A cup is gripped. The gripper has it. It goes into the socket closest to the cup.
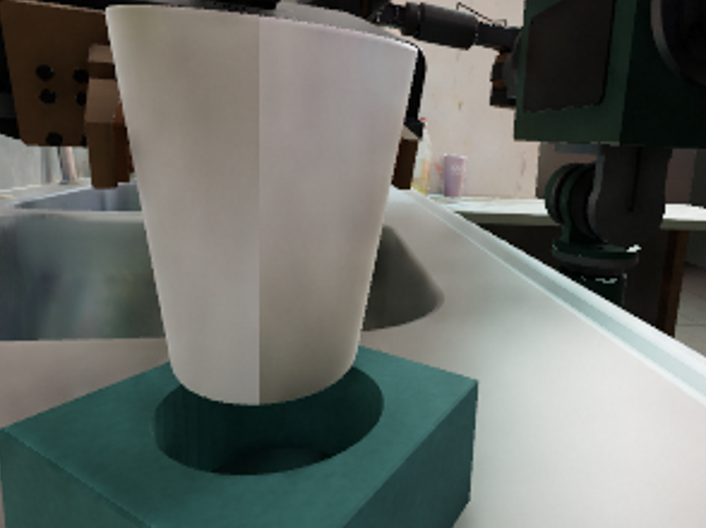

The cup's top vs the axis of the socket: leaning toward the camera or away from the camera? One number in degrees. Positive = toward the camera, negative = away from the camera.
6

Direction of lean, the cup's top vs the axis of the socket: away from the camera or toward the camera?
Toward

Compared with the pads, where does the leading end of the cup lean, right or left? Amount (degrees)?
0°

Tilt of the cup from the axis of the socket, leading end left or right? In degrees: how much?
Left, 1°

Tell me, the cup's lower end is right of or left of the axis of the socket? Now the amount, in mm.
Left, 2 mm
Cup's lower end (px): (268, 352)
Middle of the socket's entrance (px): (274, 401)
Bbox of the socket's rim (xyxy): [150, 354, 383, 474]
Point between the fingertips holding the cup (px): (275, 160)
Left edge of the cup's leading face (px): (172, 357)
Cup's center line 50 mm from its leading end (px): (272, 155)
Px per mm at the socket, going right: 4.0
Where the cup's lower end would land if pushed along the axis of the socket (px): (268, 403)
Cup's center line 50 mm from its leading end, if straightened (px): (268, 152)
